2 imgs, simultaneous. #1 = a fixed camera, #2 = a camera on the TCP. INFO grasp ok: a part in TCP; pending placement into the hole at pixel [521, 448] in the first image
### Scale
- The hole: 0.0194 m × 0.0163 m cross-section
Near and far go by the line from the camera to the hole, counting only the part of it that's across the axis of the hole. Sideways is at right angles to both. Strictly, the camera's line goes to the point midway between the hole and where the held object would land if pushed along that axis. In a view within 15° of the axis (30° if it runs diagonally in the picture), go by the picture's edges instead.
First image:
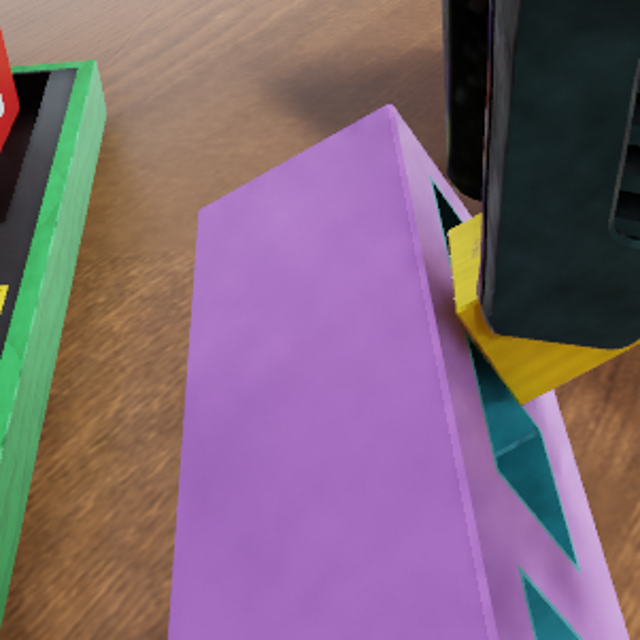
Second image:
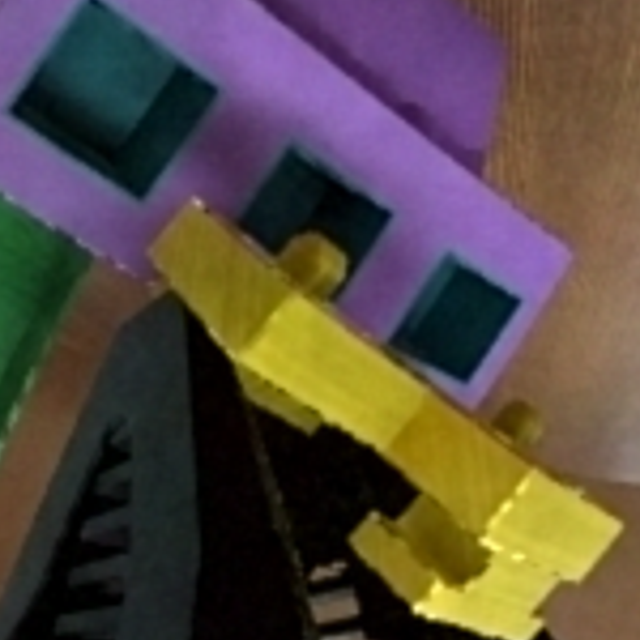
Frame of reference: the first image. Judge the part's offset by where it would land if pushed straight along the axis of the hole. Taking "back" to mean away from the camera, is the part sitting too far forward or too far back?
too far forward
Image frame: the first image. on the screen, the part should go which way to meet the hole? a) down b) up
a
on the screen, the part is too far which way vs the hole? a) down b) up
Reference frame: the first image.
b
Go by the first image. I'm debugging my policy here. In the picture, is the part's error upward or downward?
Upward
